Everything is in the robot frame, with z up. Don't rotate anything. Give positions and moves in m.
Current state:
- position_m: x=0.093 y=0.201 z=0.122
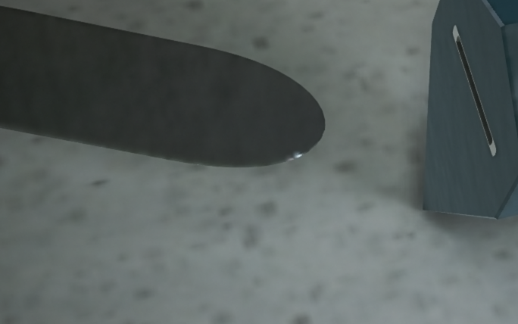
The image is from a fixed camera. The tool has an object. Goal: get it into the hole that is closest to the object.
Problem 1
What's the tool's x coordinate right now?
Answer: 0.093 m
